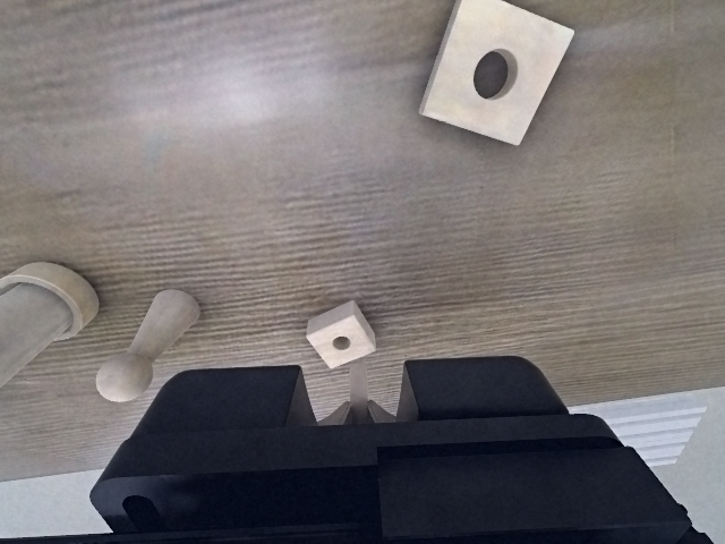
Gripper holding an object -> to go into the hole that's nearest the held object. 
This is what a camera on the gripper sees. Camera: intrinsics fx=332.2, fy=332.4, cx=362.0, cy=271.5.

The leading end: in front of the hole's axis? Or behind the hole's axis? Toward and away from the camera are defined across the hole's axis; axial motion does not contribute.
Behind

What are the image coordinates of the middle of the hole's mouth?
(341, 343)

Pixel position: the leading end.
(358, 368)

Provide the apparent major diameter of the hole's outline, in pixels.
18 px

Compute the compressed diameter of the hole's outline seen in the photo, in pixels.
13 px

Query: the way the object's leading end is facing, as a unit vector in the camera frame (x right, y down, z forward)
[-0.03, -0.51, 0.86]

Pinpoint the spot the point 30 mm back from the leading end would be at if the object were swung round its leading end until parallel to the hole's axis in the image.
(360, 418)

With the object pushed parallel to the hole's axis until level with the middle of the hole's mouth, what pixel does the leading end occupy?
(356, 346)
